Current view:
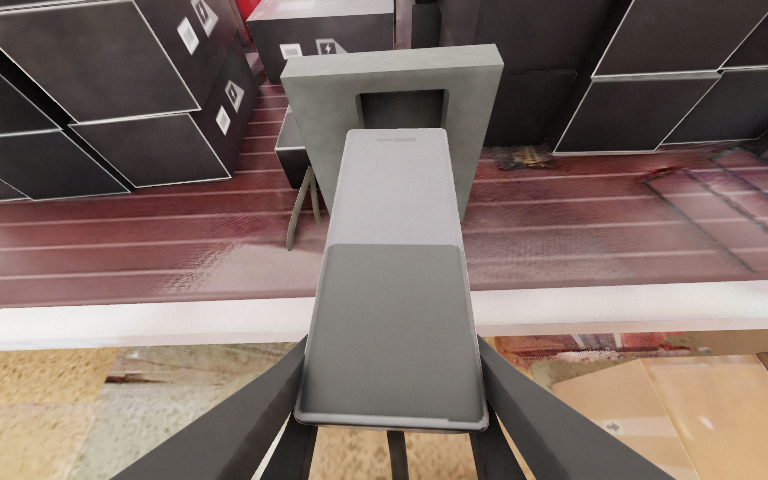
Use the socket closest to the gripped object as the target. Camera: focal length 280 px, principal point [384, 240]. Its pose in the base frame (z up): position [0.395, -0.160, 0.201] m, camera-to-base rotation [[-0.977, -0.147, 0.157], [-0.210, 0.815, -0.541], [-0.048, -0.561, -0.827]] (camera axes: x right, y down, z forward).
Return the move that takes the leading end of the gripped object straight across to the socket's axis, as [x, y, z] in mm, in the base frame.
[-3.6, -0.7, 4.2]

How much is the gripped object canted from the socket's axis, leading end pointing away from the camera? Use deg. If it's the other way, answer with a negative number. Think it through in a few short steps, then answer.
If it were straight, the gripped object would be seen about 41° from end-on
It's seen about 40° from end-on
Its back end leans 41 - 40 = 1° nearer to the camera, so its leading end points further from the camera
So: 1

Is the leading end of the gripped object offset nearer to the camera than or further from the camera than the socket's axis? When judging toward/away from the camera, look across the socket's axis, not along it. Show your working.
Leading end at [396, 165], socket at [402, 132]
Gap along the axis ≈ 25.2 mm
Pushed straight in, it lands at [396, 138]
Its miss has a component of 5.8 px further from the camera
Scale that way ≈ 1.38 px/mm
Offset = 5.8 / 1.38 = 4.2 mm
So: further

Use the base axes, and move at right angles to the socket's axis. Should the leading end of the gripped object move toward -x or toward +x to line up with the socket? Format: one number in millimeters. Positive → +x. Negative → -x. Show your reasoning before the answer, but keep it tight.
Move to the right ≈ 3.7 mm, along [-0.98, -0.18, 0.00]
Move further from the camera ≈ -4.2 mm, along [0.00, 0.00, -1.00]
x: 3.7 × -0.98 + -4.2 × 0.0 = -3.6 mm
So: -3.6

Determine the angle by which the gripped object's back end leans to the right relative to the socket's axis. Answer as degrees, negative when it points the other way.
-1

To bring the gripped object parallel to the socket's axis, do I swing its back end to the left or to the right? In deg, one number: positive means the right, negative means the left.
1

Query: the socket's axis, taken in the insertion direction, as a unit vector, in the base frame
[0.18, -0.98, 0.00]

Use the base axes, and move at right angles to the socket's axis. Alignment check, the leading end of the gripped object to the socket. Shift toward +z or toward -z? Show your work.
Move to the right ≈ 3.7 mm, along [-0.98, -0.18, 0.00]
Move further from the camera ≈ -4.2 mm, along [0.00, 0.00, -1.00]
z: 3.7 × 0.0 + -4.2 × -1.0 = 4.2 mm
So: +z

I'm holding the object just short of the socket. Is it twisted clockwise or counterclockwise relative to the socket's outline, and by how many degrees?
Clockwise, 2 degrees.

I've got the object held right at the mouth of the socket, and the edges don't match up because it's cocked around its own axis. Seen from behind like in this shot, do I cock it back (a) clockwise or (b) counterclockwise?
b
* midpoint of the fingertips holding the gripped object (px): [392, 334]
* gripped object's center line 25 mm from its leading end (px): [395, 196]
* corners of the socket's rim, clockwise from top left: [354, 93], [450, 88], [440, 162], [365, 165]
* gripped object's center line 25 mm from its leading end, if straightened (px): [396, 196]
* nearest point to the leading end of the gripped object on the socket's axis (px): [402, 159]
